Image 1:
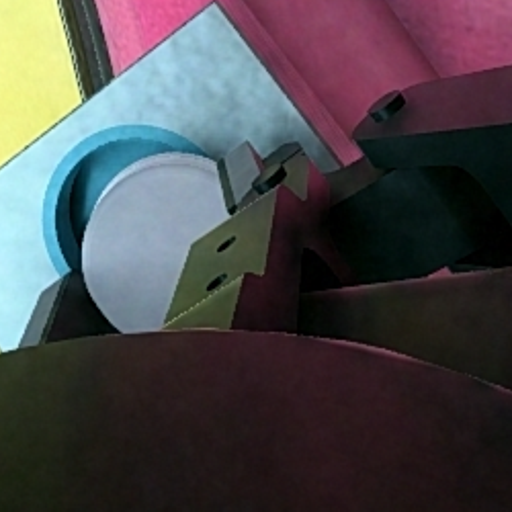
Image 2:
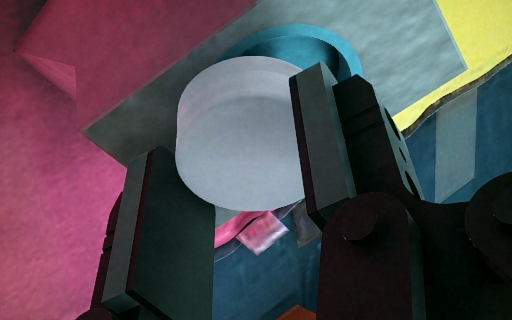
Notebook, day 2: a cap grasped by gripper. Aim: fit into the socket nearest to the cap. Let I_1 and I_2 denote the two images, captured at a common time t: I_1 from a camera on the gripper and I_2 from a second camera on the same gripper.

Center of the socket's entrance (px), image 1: (138, 224)
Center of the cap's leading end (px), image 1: (175, 238)
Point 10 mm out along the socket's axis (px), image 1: (125, 238)
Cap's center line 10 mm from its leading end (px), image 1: (174, 250)
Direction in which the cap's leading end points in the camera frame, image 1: [-0.03, 0.00, 1.00]
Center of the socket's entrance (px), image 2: (282, 99)
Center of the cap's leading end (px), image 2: (252, 115)
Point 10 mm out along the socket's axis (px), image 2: (294, 126)
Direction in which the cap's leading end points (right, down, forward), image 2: [-0.04, -0.73, 0.69]
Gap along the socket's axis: 0.58 cm
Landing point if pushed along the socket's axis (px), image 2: (246, 99)
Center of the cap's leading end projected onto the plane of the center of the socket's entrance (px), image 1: (181, 230)
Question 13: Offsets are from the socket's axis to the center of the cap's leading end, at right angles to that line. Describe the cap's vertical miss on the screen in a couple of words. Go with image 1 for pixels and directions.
Too far down
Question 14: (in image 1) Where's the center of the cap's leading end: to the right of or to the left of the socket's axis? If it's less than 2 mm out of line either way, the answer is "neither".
Right
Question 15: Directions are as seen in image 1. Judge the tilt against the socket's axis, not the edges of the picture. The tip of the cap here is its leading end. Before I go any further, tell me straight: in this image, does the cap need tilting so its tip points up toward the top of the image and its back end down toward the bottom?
Yes
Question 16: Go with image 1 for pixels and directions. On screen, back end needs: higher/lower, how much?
Lower, 4°
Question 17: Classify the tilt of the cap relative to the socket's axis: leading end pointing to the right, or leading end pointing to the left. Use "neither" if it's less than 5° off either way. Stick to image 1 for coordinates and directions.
Left
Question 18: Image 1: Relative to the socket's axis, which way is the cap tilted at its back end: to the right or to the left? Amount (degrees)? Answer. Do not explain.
11° right
